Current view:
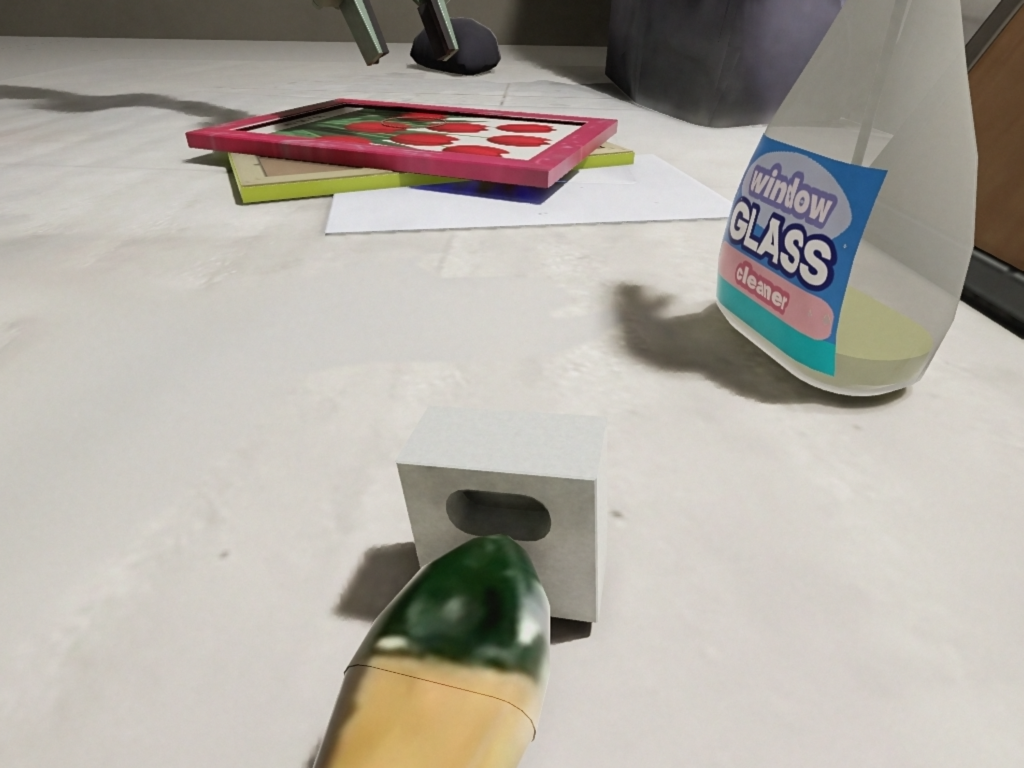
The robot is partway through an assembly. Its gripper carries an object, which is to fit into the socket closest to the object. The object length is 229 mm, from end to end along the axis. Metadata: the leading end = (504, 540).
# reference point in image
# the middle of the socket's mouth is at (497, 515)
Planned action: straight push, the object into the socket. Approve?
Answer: No. Tilt the object's tail end 4° right, pivoting on its leading end. Shift the object 3 mm left and 3 mm closer to the camera. Then slide it straight in.
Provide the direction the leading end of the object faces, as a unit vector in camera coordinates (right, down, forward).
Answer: [0.29, -0.51, 0.81]
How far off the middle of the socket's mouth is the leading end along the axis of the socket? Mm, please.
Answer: 3 mm
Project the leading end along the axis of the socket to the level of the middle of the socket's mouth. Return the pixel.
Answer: (507, 530)
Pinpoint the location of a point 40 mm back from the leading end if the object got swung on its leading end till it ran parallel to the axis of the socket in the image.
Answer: (452, 702)
